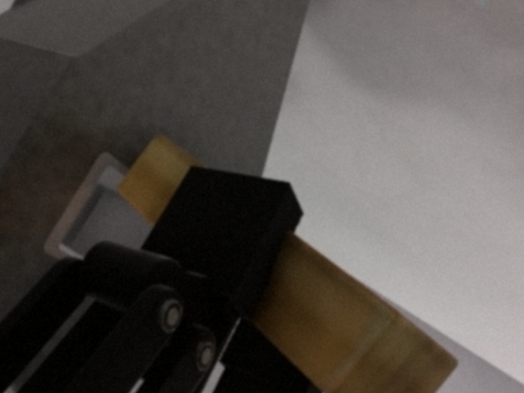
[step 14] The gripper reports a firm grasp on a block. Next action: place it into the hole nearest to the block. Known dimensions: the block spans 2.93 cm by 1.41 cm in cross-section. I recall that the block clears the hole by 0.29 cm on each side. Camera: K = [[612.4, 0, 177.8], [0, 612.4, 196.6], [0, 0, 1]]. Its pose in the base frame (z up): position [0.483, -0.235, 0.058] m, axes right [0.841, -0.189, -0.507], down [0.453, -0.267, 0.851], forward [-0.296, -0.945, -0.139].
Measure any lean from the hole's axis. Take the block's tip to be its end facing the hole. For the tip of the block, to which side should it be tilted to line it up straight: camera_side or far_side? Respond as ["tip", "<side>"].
["tip", "camera_side"]

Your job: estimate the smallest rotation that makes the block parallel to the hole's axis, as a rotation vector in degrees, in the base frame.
[-5, 11, -3]

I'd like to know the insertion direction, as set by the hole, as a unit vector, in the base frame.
[-0.91, -0.41, 0.00]

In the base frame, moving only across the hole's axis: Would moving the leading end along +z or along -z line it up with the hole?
+z

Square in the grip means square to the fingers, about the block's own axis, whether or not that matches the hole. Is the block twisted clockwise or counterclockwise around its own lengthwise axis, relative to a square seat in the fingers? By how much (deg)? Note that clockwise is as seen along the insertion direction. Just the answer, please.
16 degrees counterclockwise

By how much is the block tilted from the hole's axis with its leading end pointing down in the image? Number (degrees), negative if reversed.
-12

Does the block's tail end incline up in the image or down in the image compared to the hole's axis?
down

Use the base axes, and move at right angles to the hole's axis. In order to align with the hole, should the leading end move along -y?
yes

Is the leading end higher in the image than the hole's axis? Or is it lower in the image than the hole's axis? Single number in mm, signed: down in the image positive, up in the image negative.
-13.6

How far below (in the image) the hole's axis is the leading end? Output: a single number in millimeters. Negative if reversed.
-13.6

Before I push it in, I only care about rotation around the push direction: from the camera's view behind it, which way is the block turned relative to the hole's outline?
Counterclockwise

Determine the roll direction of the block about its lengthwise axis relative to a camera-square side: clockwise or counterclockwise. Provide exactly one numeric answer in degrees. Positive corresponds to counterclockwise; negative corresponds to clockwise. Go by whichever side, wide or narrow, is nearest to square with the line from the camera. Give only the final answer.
+4
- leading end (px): (179, 190)
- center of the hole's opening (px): (132, 238)
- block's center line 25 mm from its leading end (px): (253, 252)
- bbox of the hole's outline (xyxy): [56, 163, 194, 300]
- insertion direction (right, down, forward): [-0.69, -0.30, 0.66]
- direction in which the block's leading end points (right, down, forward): [-0.53, -0.46, 0.71]
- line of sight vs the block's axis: 44 degrees
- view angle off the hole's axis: 47 degrees
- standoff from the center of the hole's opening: 9.3 mm
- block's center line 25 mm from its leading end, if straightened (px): (273, 231)
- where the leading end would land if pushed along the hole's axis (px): (150, 178)
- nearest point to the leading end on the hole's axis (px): (160, 253)
